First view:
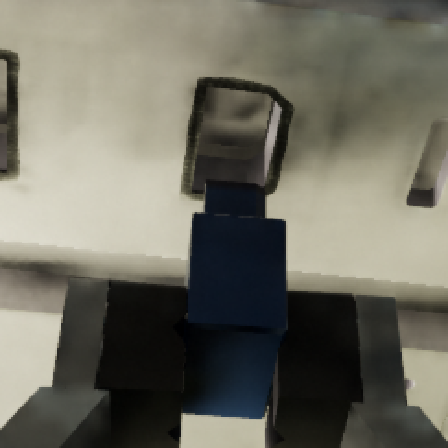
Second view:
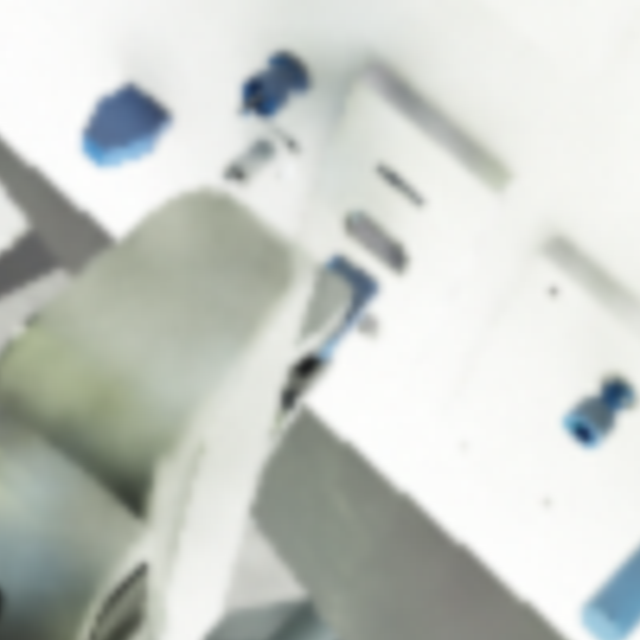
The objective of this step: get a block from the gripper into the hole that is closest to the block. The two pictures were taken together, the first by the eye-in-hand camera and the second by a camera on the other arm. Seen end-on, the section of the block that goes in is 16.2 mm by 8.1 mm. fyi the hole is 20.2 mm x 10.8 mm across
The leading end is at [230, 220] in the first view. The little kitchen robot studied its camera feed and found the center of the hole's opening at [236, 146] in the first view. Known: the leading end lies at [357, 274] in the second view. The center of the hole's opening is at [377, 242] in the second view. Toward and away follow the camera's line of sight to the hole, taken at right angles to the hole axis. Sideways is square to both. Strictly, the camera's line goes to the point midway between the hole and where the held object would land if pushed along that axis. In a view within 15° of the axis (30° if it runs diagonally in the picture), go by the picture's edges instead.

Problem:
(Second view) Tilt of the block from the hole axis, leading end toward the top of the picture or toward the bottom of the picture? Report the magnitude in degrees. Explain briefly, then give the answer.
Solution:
Leading end at [357, 274]
10 mm back along its center line: [337, 297]
If it were straight, that would be at [334, 295]
The difference has a component of 3.7 px toward the bottom of the picture
At about 3.64 px/mm, that's 3.7 / 3.64 = 1.0 mm
Its rear end leans asin(1.0 / 10) = 6° that way, so its leading end points toward the top of the picture
Answer: 6 deg up
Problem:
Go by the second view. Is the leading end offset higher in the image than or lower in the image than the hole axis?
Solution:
Lower
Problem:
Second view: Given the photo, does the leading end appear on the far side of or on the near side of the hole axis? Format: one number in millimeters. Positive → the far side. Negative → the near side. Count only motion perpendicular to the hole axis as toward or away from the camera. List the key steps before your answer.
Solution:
The second view: leading end at [357, 274], hole at [377, 242]
The first view: leading end at [230, 220], hole at [236, 146]
Let g be the gap along the axis, d the offset away from the second view's camera, and s the offset downward in the second view
s ≈ 2.7 mm
In the second view it looks 10.2 mm out along the axis: 0.85 g + 0.53 d = 10.2
In the first view it looks -0.6 mm across the axis (right is positive): -0.94 d - 0.35 s = -0.6
Solving: g = 12.2 mm, d = -0.4 mm
Answer: -0.4
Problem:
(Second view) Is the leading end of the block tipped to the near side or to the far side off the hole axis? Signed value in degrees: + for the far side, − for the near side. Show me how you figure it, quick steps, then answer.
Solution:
If it were straight, the block would be seen about 59° from end-on
It's seen about 57° from end-on
Its rear end leans 59 - 57 = 2° to the near side, so its leading end points to the far side
Answer: 2
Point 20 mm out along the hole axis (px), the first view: [234, 247]
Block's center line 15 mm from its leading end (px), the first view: [228, 311]
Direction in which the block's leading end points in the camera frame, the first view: [0.02, -0.78, 0.62]
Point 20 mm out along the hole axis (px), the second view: [332, 284]
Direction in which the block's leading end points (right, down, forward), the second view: [0.61, -0.67, 0.42]
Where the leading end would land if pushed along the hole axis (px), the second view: [384, 249]
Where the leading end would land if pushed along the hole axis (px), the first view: [232, 160]
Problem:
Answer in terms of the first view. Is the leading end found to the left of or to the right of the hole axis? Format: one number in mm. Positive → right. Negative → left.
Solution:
-0.5
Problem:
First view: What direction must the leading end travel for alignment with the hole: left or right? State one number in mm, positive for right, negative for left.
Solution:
0.5
